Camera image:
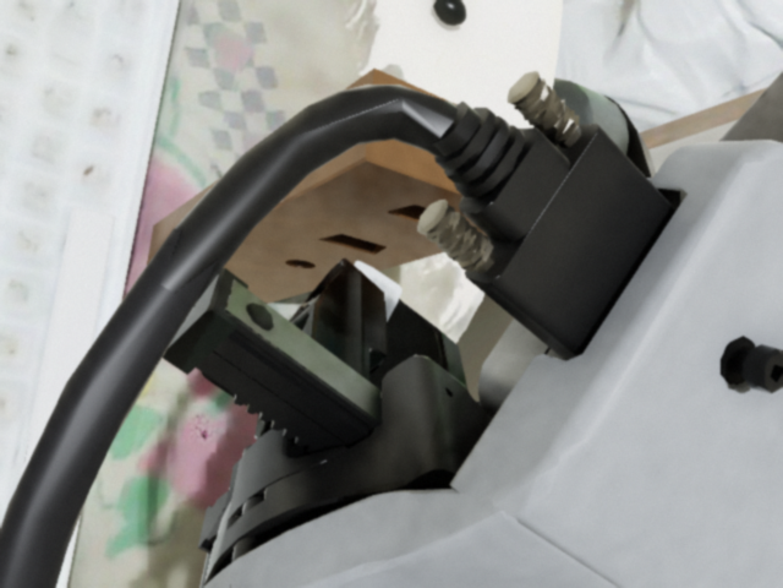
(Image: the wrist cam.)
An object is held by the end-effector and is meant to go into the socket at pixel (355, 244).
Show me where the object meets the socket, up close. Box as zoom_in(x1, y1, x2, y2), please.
zoom_in(260, 160, 480, 380)
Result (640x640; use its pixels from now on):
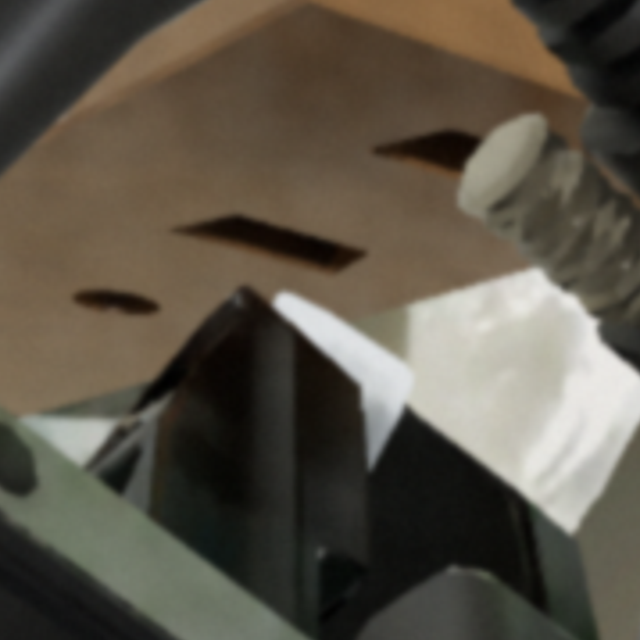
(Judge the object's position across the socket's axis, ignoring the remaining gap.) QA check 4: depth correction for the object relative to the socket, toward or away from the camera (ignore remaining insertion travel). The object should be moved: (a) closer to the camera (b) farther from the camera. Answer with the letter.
b
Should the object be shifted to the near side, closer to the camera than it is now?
No
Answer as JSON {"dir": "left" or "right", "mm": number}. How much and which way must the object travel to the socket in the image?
{"dir": "left", "mm": 9.0}
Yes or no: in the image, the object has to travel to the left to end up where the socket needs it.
Yes
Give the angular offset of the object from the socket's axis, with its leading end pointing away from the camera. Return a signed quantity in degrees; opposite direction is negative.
2
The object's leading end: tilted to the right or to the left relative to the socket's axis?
right
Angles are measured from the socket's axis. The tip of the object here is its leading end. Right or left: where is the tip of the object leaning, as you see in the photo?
right
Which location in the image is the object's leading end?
(359, 328)
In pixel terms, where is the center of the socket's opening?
(278, 243)
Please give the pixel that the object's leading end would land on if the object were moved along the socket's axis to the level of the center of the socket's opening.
(369, 219)
